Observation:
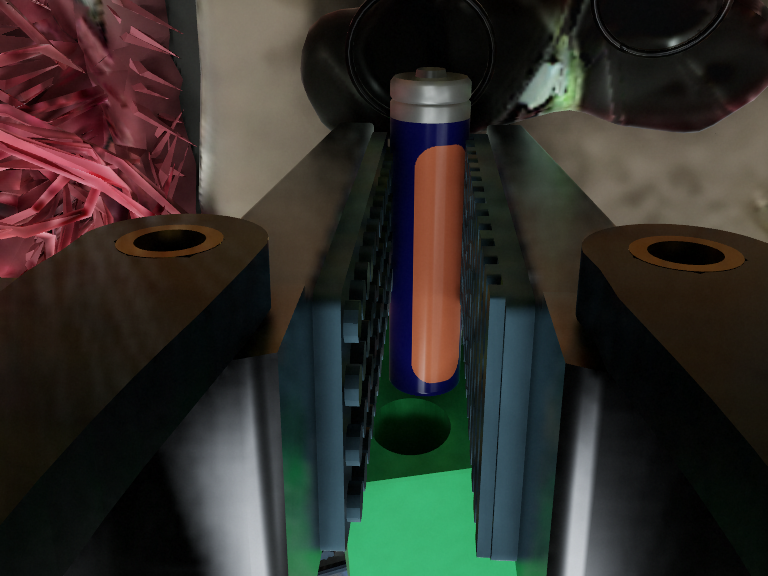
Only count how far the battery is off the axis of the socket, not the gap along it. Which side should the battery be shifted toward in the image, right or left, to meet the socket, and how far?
Left, 2.0 mm

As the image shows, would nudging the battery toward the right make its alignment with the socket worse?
Yes

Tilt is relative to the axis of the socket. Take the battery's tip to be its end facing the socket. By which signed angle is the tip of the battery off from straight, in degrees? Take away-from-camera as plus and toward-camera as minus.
-14°

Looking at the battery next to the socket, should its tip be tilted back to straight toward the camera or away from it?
Its tip should be tilted back away from the camera.

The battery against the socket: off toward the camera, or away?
away

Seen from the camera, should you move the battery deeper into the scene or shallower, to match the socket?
Shallower

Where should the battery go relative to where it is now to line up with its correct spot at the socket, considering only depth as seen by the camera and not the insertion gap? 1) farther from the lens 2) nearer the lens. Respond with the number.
2
